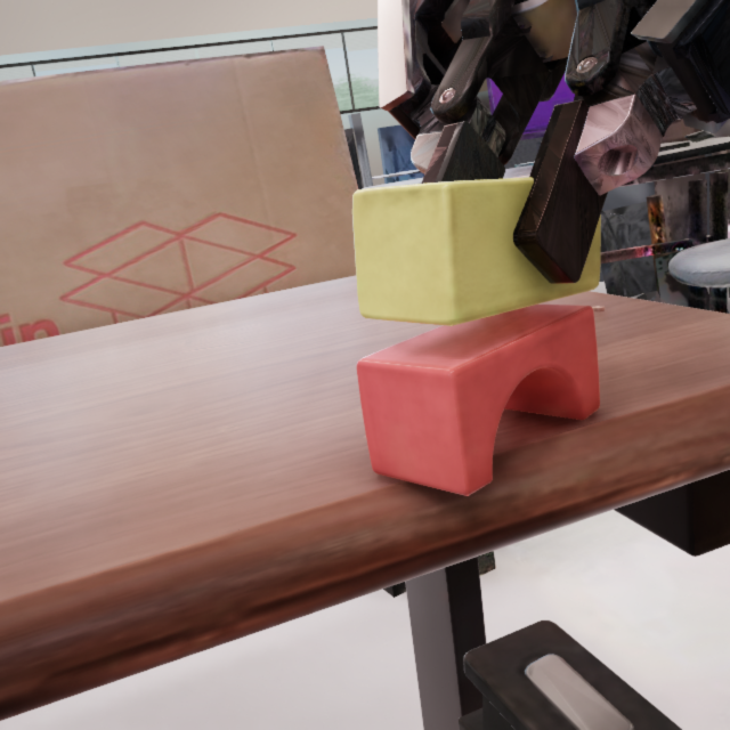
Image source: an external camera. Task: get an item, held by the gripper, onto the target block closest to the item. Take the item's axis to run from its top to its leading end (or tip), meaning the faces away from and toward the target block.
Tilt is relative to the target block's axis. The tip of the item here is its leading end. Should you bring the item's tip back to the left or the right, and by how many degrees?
The right, 4°

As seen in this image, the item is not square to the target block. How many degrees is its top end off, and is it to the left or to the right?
4 degrees, to the right

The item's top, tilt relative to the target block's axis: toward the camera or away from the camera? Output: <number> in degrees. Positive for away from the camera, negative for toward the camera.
3

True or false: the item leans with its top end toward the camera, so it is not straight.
False

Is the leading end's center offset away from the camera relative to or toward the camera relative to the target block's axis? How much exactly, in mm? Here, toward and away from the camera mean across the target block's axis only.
Away, 2.4 mm

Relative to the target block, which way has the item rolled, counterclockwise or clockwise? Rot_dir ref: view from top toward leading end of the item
Clockwise
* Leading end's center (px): (485, 303)
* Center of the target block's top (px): (480, 330)
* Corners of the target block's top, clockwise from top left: (352, 360), (499, 301), (595, 303), (454, 370)
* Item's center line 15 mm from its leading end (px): (483, 241)
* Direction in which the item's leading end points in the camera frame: [0.07, 0.97, 0.21]
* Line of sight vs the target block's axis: 77°
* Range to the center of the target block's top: 18.7 cm
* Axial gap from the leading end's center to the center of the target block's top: 6.1 mm
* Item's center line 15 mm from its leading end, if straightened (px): (479, 242)
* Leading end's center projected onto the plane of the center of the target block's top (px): (488, 327)
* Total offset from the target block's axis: 3.1 mm
